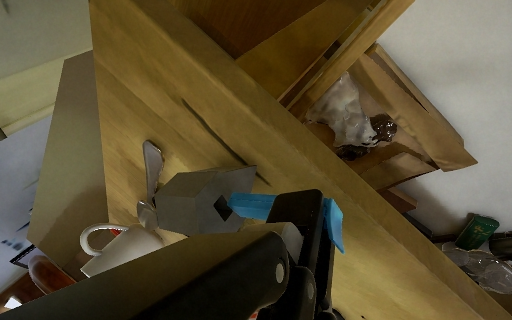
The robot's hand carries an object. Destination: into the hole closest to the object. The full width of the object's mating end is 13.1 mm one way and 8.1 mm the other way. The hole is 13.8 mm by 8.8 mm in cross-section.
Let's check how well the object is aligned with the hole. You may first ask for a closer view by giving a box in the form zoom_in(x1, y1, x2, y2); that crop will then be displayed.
zoom_in(200, 160, 300, 260)
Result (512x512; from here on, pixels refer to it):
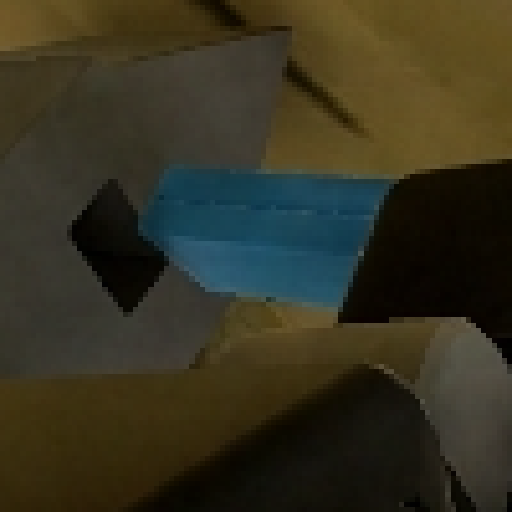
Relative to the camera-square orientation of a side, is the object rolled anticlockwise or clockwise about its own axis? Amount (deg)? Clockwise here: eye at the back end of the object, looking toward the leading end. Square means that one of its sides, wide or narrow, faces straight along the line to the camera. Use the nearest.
Clockwise, 27 degrees
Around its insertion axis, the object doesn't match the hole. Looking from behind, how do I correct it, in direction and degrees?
Clockwise by 14°
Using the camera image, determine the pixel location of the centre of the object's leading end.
(186, 228)
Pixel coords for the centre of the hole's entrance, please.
(119, 247)
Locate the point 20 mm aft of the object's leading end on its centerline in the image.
(332, 243)
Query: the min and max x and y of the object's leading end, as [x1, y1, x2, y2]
[133, 162, 235, 292]
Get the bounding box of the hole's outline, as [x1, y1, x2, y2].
[65, 175, 170, 319]
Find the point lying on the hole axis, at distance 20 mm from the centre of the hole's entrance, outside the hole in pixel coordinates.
(252, 261)
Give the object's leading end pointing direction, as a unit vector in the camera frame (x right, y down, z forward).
[-0.76, 0.04, 0.65]
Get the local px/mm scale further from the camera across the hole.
6.7
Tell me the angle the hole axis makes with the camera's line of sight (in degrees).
42 degrees
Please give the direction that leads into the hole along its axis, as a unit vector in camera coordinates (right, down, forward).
[-0.76, 0.05, 0.65]
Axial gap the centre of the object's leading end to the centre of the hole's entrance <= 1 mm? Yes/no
No
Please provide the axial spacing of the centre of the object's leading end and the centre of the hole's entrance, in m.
0.0103 m
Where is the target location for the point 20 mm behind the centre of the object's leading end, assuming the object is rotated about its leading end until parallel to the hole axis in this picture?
(332, 241)
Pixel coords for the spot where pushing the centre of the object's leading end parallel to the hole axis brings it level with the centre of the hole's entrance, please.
(122, 222)
